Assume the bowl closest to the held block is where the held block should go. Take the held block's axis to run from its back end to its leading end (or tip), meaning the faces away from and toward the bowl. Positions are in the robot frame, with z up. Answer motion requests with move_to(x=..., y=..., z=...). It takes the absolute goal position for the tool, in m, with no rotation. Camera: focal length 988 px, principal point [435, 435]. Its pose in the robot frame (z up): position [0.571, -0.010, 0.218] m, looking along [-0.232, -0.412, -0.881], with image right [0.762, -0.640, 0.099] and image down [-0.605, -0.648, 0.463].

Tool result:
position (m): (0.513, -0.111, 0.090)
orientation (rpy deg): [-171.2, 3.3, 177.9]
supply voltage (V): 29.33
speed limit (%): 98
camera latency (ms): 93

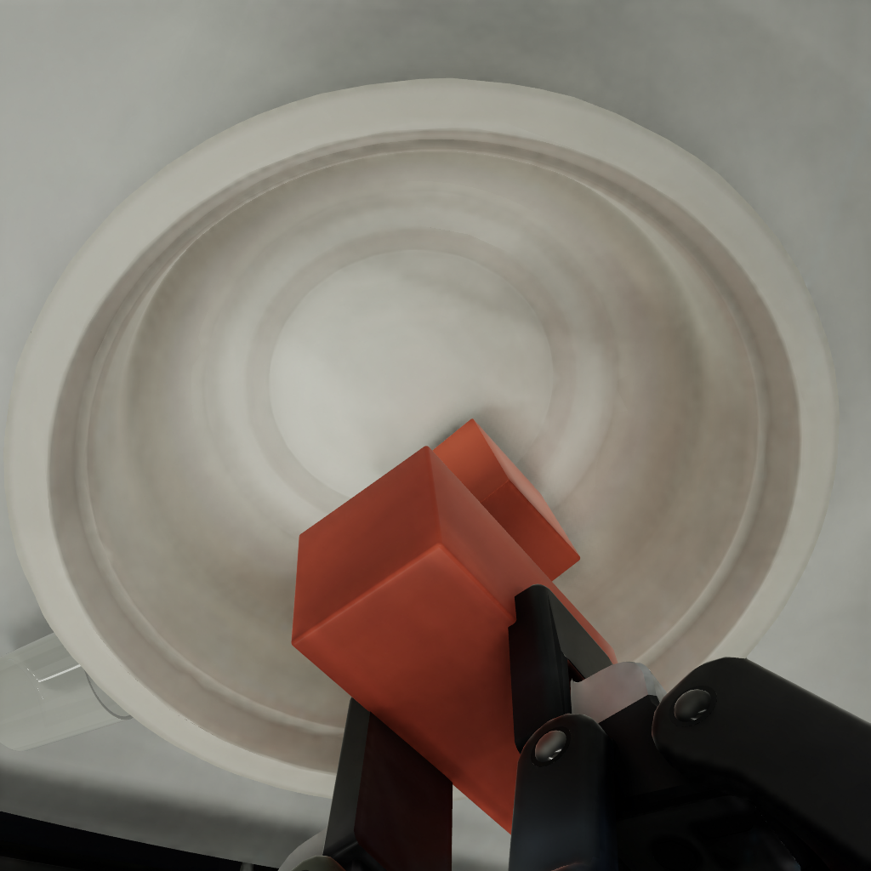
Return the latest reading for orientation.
[-171.2, 3.3, 177.9]
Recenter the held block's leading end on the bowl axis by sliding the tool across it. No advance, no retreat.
move_to(x=0.518, y=-0.099, z=0.090)
